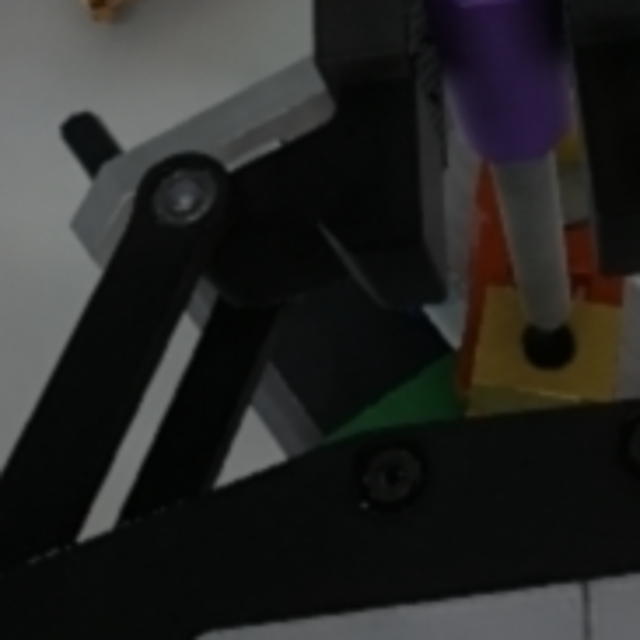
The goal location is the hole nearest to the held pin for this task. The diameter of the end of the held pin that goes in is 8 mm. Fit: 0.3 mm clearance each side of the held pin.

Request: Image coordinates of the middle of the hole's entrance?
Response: [548, 343]
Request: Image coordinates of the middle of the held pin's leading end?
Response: [548, 316]
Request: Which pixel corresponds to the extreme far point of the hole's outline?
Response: [556, 321]
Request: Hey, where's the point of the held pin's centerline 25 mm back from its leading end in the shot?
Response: [535, 240]
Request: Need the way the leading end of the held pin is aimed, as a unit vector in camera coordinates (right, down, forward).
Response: [0.10, 0.43, 0.89]
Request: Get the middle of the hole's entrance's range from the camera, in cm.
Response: 14.8 cm
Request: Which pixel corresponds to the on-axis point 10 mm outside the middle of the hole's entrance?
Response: [556, 322]
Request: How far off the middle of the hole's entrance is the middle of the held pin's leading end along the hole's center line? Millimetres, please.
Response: 3.5 mm
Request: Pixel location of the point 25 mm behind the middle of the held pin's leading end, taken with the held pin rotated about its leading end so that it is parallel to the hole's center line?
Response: [570, 251]
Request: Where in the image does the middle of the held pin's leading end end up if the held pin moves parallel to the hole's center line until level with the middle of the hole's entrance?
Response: [546, 324]
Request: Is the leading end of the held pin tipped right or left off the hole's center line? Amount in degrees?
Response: 12 deg right
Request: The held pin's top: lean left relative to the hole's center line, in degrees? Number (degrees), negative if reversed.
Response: +12
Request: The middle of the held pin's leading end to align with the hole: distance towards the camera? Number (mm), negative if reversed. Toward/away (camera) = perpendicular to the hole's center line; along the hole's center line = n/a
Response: +3.2
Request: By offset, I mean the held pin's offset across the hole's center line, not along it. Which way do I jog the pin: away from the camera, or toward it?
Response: toward
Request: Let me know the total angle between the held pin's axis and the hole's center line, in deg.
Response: 12
